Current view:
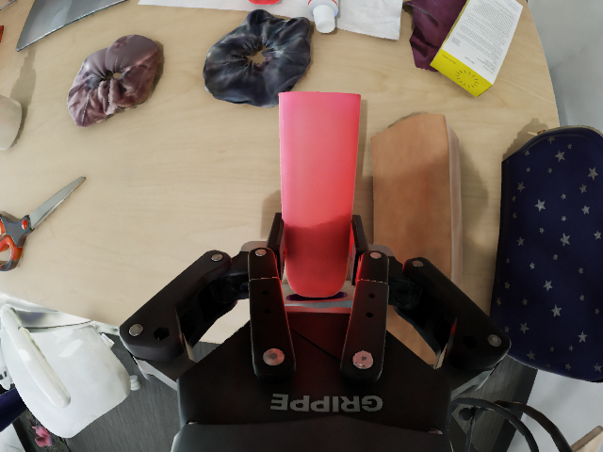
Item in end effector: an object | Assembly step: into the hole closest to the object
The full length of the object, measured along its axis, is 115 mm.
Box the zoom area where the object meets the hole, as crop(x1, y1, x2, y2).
crop(170, 80, 490, 400)
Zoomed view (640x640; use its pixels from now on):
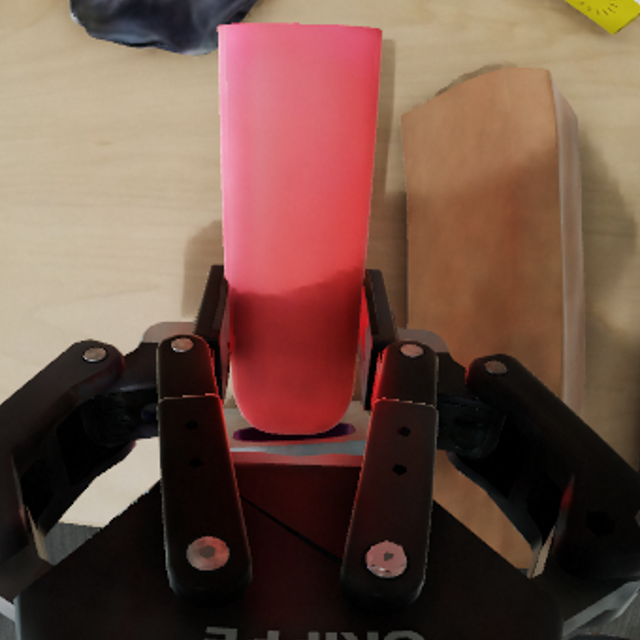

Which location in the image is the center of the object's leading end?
(293, 426)

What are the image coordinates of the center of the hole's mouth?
(294, 432)

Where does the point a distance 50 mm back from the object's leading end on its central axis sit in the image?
(297, 271)

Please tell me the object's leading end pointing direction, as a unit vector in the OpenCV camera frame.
[-0.01, 0.94, 0.34]

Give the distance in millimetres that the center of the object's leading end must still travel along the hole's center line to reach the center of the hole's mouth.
3.6 mm

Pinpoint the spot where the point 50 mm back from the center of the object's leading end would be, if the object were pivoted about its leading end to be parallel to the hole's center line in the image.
(284, 263)

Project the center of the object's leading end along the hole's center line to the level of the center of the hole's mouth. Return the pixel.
(293, 437)

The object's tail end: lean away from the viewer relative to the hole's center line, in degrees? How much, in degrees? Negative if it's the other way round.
-19

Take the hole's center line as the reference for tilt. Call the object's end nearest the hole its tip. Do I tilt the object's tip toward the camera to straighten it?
Yes.

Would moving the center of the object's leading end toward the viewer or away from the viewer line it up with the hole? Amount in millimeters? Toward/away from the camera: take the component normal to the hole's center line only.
Unclear from this view: probably between 2.0 mm away and 12.0 mm away. I'd look again from closer, or from another side.

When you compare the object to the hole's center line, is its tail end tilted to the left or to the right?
Right

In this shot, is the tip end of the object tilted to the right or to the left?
It's tilted to the left.
